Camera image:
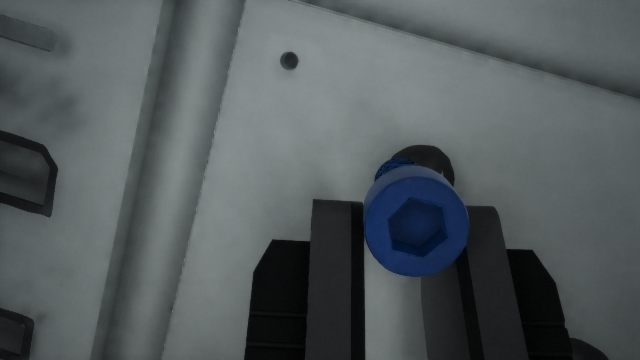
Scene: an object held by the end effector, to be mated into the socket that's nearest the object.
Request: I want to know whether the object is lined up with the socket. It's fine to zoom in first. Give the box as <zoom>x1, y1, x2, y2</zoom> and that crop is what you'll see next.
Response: <zoom>290, 70, 480, 260</zoom>
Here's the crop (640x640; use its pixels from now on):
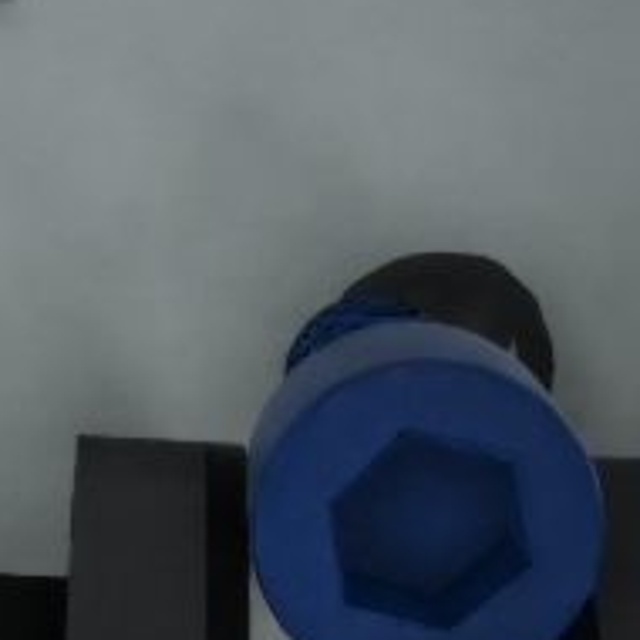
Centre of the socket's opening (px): [436, 366]
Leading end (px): [368, 377]
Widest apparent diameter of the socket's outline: 164 px
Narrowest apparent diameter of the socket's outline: 155 px
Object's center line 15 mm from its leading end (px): [390, 446]
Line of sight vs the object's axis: 12°
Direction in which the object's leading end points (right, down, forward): [0.05, -0.19, 0.98]
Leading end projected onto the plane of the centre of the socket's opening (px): [377, 311]
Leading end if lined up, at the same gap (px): [434, 439]
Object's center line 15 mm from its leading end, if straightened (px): [356, 461]
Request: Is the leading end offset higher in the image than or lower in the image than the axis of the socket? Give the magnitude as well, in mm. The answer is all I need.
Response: 3.0 mm higher
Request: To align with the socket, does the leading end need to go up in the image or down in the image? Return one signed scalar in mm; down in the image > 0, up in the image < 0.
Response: 3.0
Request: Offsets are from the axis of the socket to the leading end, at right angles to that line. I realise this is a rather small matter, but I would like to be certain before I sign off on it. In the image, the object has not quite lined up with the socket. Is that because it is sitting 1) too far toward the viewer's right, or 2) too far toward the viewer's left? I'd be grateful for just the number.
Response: 2
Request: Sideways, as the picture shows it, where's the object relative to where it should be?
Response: Too far left
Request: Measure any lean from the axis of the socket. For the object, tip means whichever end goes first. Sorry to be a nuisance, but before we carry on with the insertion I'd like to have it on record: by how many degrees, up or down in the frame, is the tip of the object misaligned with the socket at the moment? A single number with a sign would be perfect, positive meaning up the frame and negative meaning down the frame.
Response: -3°
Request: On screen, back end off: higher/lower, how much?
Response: Higher, 3°
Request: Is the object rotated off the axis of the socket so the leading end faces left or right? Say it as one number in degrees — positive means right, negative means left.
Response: -5
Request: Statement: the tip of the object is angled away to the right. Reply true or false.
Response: false
